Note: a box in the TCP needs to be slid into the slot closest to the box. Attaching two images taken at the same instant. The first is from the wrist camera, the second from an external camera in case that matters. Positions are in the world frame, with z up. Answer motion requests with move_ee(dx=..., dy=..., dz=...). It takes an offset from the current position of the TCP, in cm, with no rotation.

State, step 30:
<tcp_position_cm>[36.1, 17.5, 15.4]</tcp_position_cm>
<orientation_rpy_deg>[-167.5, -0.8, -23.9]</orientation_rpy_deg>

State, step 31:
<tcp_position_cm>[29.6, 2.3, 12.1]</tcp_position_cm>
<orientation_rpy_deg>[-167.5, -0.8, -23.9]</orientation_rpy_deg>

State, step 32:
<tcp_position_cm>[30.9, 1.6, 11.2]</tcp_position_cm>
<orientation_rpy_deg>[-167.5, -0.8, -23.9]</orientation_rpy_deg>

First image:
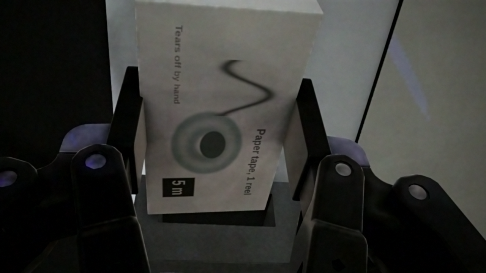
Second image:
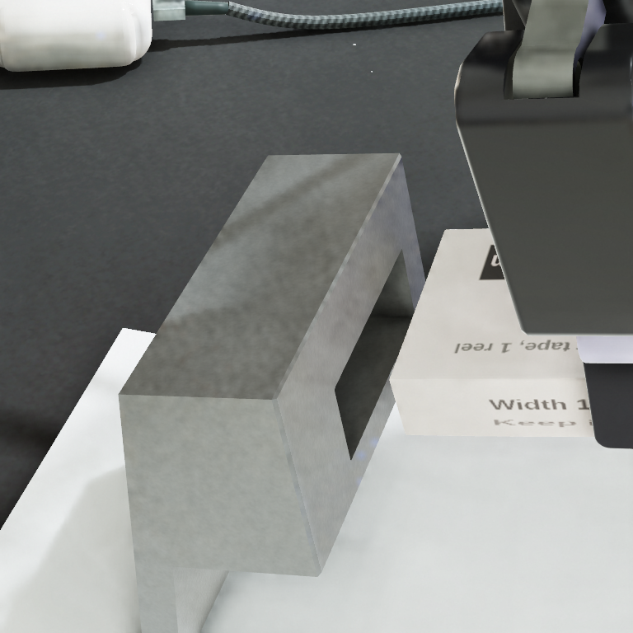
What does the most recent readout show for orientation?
[-167.5, -0.8, -23.9]
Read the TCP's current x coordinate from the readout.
30.9 cm
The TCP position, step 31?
[29.6, 2.3, 12.1]
